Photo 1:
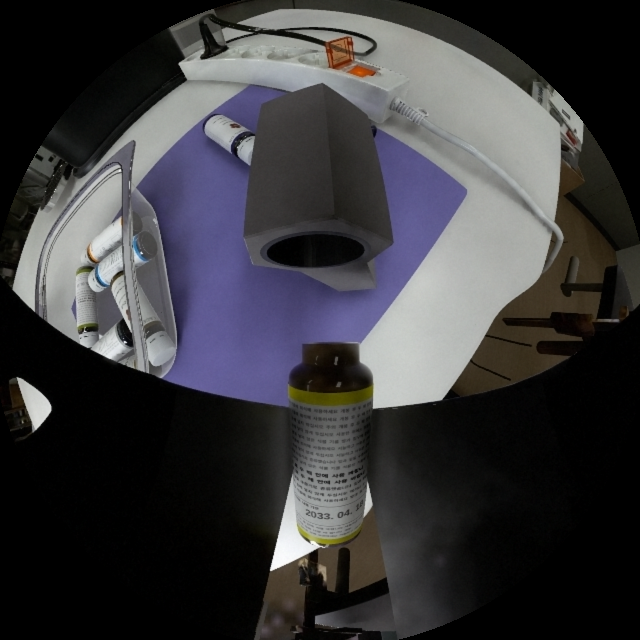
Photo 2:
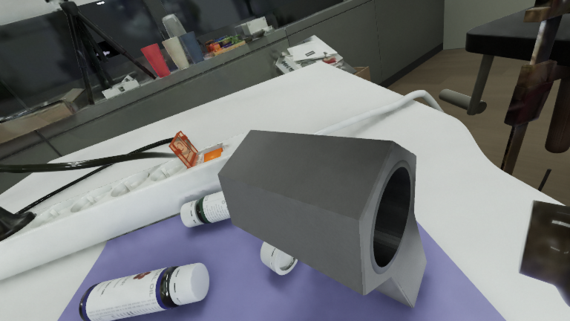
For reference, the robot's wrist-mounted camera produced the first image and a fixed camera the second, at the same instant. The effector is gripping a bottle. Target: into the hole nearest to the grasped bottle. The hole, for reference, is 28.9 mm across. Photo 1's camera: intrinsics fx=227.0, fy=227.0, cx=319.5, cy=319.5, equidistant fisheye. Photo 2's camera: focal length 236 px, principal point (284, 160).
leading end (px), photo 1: (330, 343)
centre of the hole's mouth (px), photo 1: (315, 253)
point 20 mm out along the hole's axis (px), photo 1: (318, 321)
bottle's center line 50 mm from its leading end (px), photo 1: (330, 490)
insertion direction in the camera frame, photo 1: [-0.04, -1.00, 0.04]
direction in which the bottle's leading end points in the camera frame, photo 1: [-0.01, -1.00, 0.05]
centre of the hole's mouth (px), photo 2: (394, 216)
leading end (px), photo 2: (525, 236)
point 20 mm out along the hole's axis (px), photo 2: (484, 242)
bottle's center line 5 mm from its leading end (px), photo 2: (560, 245)
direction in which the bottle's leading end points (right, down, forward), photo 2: [-0.71, -0.15, 0.69]
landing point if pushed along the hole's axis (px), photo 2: (398, 204)
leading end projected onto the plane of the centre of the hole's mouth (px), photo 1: (326, 251)

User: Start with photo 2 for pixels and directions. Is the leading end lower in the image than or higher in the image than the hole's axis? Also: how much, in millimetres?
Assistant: higher, 3.6 mm

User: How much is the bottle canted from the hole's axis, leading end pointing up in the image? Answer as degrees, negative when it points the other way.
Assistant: +1

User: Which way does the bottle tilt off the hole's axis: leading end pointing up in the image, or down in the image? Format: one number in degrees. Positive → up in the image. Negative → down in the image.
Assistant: +1

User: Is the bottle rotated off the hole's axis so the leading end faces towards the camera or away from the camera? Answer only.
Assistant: away

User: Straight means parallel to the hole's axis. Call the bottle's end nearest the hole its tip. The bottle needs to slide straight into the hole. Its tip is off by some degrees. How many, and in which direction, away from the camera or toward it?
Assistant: 2 degrees, away from the camera.
